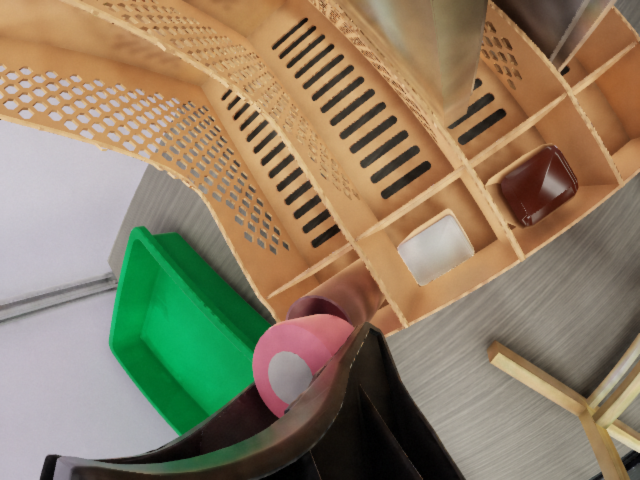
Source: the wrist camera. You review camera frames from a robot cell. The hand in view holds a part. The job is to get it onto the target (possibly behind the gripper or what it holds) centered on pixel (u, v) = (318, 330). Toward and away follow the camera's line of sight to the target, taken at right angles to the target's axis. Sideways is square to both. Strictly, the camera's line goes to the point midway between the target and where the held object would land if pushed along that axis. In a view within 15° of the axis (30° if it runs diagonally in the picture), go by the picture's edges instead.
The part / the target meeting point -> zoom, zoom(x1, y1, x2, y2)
zoom(180, 210, 450, 480)
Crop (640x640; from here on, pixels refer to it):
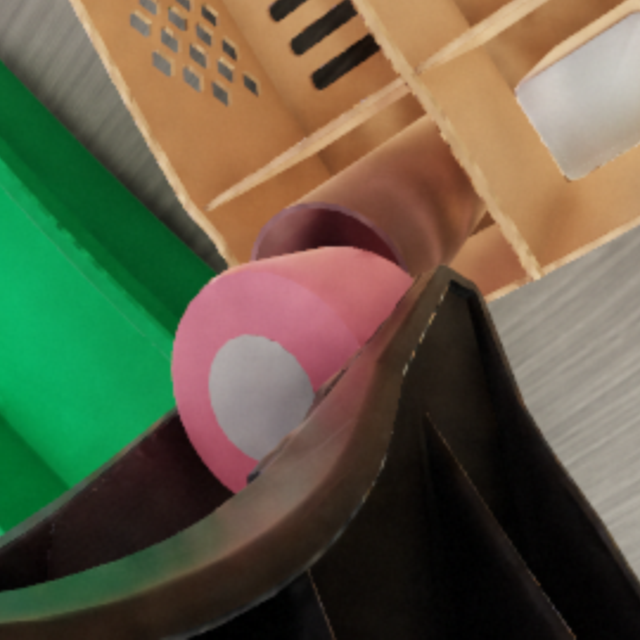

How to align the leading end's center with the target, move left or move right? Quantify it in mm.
Left, 13.6 mm

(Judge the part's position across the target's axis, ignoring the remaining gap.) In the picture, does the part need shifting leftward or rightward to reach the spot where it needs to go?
It needs shifting leftward.

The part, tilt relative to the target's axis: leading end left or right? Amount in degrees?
Right, 15.5°

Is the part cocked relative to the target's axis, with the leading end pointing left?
No

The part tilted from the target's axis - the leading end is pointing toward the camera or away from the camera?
Away

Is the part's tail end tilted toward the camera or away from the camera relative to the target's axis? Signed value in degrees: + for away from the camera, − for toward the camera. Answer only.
-3.2

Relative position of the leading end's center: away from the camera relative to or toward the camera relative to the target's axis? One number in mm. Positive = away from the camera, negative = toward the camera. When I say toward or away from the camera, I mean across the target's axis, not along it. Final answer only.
-11.9

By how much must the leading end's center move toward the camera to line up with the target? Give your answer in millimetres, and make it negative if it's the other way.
-11.9

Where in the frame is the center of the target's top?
(327, 286)

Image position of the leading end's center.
(345, 363)

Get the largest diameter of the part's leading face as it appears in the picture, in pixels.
234 px

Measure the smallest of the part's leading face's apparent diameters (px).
194 px

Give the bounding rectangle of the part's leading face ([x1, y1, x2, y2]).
[253, 246, 455, 471]

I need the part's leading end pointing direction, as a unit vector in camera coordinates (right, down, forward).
[0.55, 0.08, 0.83]

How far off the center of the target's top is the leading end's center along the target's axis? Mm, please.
32.8 mm

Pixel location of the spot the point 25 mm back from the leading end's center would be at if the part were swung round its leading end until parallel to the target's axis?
(284, 436)

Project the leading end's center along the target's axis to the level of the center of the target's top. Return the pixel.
(401, 293)

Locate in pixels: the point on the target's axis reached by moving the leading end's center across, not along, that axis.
(259, 350)

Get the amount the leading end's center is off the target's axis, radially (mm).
18.1 mm

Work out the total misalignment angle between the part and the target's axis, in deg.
15.8°
